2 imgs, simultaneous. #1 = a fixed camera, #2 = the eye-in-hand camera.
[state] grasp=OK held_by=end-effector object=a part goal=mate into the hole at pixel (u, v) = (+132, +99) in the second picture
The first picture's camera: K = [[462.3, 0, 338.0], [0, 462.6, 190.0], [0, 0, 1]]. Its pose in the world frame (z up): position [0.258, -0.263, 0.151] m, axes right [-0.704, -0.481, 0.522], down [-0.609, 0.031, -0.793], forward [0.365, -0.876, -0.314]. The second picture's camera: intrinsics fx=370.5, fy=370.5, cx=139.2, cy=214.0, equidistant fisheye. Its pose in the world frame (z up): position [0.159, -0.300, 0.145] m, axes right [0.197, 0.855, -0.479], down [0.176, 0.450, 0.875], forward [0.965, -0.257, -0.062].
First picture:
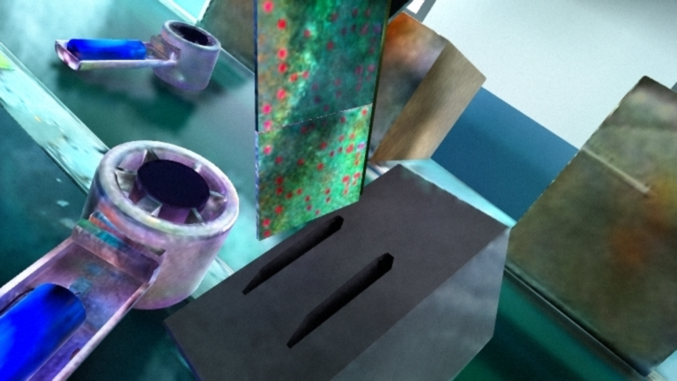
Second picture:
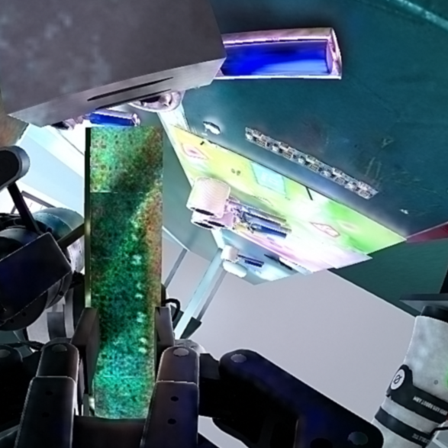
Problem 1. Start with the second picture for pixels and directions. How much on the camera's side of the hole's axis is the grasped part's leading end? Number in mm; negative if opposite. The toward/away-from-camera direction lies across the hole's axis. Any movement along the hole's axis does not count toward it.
+3
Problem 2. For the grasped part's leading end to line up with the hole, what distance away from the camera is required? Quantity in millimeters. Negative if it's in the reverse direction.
+3
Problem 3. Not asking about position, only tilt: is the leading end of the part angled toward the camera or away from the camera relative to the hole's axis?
Away
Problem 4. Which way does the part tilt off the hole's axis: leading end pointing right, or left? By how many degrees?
Right, 14°
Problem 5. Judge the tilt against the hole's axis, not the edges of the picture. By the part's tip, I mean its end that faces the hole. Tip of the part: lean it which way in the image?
Left
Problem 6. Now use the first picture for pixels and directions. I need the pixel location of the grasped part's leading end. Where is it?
(312, 213)
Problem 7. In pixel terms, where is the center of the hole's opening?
(294, 251)
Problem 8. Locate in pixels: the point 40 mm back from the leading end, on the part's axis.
(324, 60)
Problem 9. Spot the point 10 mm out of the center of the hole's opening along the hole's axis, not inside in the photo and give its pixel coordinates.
(286, 226)
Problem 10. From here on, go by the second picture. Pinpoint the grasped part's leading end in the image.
(123, 126)
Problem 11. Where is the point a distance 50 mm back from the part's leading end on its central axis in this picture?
(122, 242)
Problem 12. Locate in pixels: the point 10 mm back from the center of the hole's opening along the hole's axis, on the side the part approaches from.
(138, 120)
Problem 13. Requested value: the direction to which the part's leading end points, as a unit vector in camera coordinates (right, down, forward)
[0.01, -1.00, -0.05]
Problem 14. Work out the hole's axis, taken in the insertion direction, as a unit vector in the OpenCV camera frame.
[-0.24, -0.97, -0.09]
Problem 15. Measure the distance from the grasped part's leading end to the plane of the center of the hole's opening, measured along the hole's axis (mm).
11 mm
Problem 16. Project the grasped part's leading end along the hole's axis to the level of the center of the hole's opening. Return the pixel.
(117, 101)
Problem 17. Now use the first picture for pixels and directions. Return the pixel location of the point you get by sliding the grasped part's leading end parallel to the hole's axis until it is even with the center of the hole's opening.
(319, 243)
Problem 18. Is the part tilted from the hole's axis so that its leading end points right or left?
Left
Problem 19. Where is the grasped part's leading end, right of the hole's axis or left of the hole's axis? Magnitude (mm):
Right, 7 mm
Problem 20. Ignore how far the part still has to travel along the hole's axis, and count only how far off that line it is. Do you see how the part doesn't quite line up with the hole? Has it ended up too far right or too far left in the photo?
It's ended up too far right.
